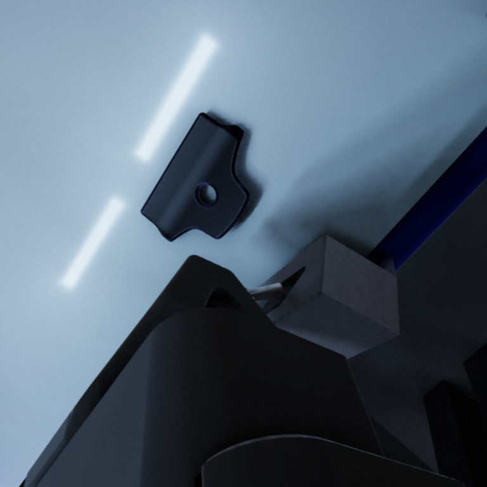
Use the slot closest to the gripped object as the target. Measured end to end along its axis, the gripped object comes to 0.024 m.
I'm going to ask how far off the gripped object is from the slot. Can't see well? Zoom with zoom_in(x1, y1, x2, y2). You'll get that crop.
zoom_in(160, 220, 320, 380)
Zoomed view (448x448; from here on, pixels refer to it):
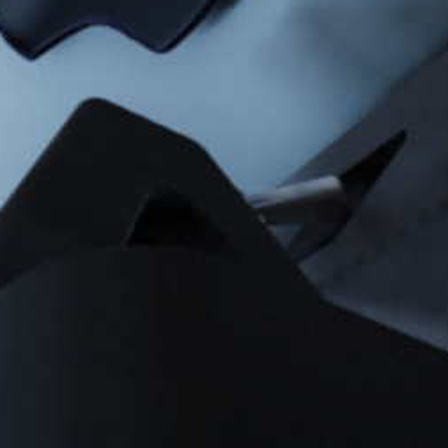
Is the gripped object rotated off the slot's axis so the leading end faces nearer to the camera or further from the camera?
Nearer
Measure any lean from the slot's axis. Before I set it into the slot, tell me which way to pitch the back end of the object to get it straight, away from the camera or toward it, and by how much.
Toward the camera by 1.8°
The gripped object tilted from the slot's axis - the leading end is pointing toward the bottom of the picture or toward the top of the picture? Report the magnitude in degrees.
1.8° down
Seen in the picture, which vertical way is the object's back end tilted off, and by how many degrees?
Up, 1.8°
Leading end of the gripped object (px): (297, 267)
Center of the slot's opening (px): (334, 208)
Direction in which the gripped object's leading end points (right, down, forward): [0.83, 0.49, 0.26]
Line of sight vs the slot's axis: 66.0°
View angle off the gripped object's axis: 68.1°
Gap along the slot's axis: 0.7 mm
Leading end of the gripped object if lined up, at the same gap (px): (329, 206)
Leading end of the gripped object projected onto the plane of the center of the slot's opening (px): (302, 269)
